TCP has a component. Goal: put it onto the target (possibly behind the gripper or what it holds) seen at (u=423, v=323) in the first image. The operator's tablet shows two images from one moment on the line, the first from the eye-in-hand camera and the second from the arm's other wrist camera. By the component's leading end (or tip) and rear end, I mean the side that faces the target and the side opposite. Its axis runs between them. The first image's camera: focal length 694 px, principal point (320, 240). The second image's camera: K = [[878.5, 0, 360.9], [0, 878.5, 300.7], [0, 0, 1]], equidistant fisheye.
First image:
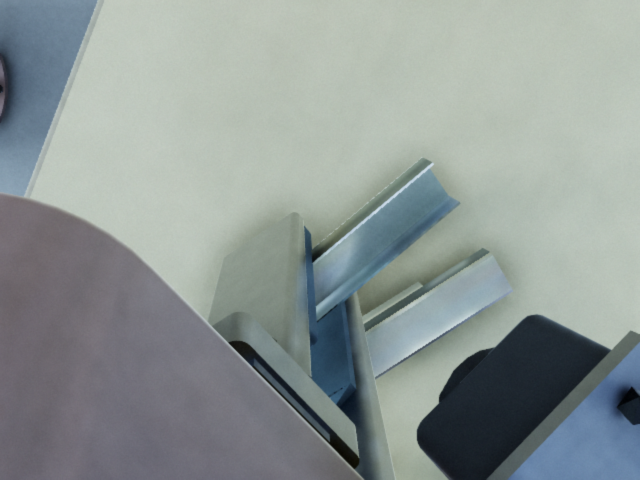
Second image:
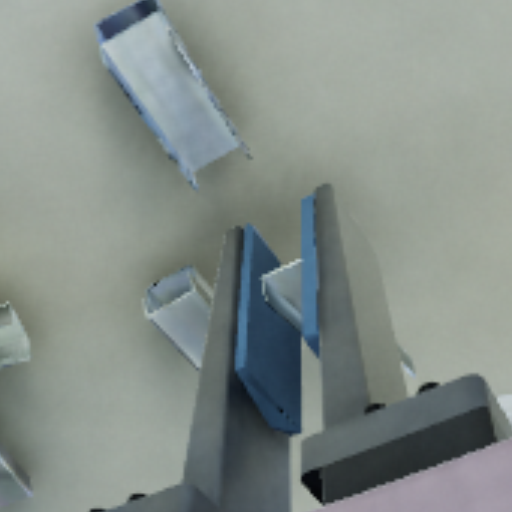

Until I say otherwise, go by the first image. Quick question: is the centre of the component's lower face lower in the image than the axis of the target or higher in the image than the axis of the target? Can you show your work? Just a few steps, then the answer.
Leading end at (351, 246), target at (423, 323)
Gap along the axis ≈ 11.5 mm
Pushed straight on, it lands at (343, 237)
Its miss has a component of 88.0 px toward the top of the picture
Scale that way ≈ 3.84 px/mm
Offset = 88.0 / 3.84 = 22.9 mm
=> higher

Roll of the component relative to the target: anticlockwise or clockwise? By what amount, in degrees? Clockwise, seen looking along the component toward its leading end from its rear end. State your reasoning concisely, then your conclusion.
Across its leading end, its midline runs from (268, 316) to (435, 176)
Matched to the target, that would run from (260, 307) to (441, 187)
So it's rolled about 7° anticlockwise
=> 7° anticlockwise

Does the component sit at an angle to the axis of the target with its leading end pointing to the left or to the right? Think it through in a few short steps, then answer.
Leading end at (351, 246)
10 mm back along its center line: (366, 261)
If it were straight, that would be at (359, 255)
The difference has a component of 6.9 px to the right
At about 4.5 px/mm, that's 6.9 / 4.5 = 1.5 mm
Its rear end leans asin(1.5 / 10) = 9° that way, so its leading end points to the left
=> left

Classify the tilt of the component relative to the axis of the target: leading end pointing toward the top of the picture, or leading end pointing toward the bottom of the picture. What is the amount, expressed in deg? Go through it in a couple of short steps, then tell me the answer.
Leading end at (351, 246)
10 mm back along its center line: (366, 261)
If it were straight, that would be at (359, 255)
The difference has a component of 6.3 px toward the bottom of the picture
At about 4.48 px/mm, that's 6.3 / 4.48 = 1.4 mm
Its rear end leans asin(1.4 / 10) = 8° that way, so its leading end points toward the top of the picture
=> 8° up

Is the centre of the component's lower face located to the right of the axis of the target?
no

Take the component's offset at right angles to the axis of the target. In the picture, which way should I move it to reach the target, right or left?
right
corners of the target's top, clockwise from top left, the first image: (330, 354), (491, 251), (515, 292), (356, 393)
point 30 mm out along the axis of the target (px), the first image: (462, 364)
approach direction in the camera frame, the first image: [-0.13, -0.18, 0.97]
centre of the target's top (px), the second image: (220, 359)
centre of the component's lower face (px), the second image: (342, 320)
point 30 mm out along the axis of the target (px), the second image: (256, 462)
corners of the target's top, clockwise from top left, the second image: (145, 318), (196, 289), (284, 393), (240, 416)
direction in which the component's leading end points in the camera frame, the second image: [-0.19, -0.81, 0.56]
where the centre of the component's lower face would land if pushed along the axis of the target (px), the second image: (325, 283)
